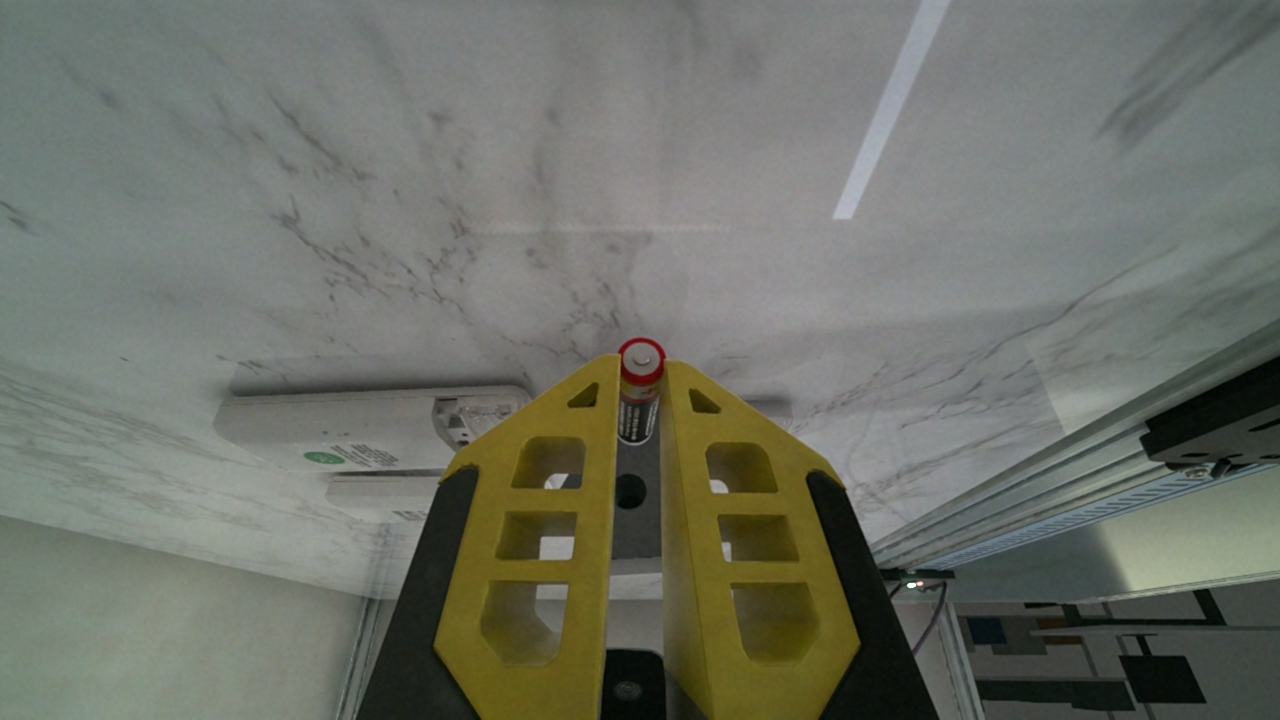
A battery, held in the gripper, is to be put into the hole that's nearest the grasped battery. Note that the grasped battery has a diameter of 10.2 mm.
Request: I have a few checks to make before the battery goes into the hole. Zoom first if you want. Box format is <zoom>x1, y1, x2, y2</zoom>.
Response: <zoom>540, 350, 750, 560</zoom>
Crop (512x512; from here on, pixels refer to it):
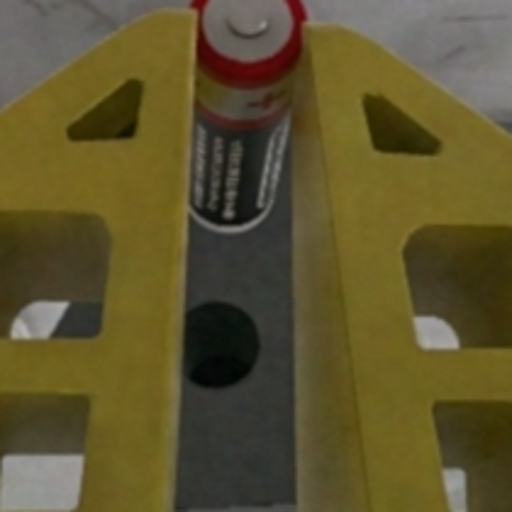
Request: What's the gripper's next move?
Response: Tilt the battery's rear end 3° left and 5° away from the camera, pivoting on its leading end. Move the battery 0.3 cm left and 0.6 cm toward the camera. Then guide it straight in.
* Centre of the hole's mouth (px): (215, 344)
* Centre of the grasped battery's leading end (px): (228, 191)
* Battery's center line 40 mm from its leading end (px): (245, 38)
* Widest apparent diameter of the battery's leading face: 90 px
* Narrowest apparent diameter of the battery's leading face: 86 px
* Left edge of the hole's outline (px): (171, 348)
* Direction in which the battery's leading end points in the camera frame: [-0.05, 0.44, 0.90]
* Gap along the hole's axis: 3.7 cm
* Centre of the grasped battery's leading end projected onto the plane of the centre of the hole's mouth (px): (235, 295)
